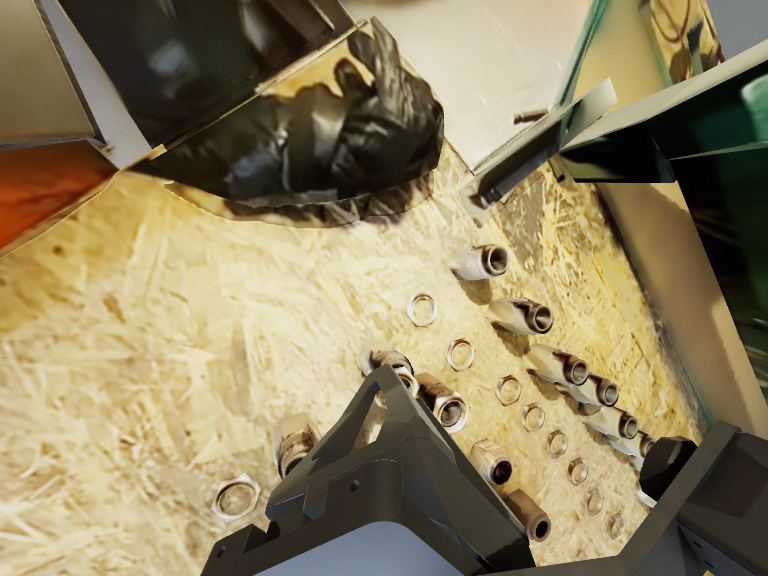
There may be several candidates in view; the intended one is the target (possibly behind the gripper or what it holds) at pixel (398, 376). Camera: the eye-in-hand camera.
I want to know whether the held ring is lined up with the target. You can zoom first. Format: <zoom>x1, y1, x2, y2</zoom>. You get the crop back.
<zoom>350, 310, 450, 410</zoom>
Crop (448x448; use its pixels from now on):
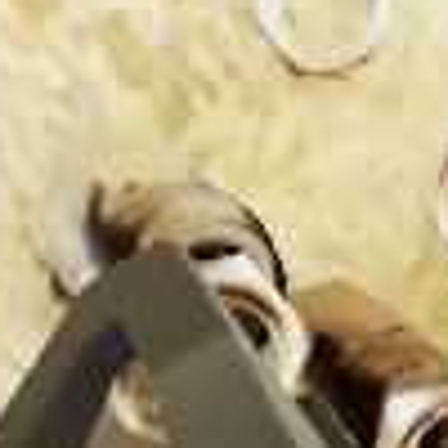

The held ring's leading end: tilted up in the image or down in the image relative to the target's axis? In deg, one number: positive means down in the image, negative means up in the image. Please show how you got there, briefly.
Leading end at (198, 350)
10 mm back along its center line: (216, 396)
If it were straight, that would be at (230, 378)
The difference has a component of 17.9 px down in the image
At about 8.07 px/mm, that's 17.9 / 8.07 = 2.2 mm
Its rear end leans asin(2.2 / 10) = 13° that way, so its leading end points up in the image
Answer: -13

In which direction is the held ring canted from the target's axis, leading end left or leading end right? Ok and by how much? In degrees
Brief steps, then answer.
Leading end at (198, 350)
10 mm back along its center line: (216, 396)
If it were straight, that would be at (230, 378)
The difference has a component of 12.9 px left
At about 7.56 px/mm, that's 12.9 / 7.56 = 1.7 mm
Its rear end leans asin(1.7 / 10) = 10° that way, so its leading end points right
Answer: 10° right

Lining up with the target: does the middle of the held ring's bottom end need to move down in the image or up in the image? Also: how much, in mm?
3.3 mm up

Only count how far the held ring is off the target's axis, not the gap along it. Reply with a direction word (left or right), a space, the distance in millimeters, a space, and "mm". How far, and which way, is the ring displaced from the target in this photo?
left 6.8 mm
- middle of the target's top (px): (218, 296)
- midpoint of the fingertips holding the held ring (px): (205, 345)
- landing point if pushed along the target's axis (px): (171, 326)
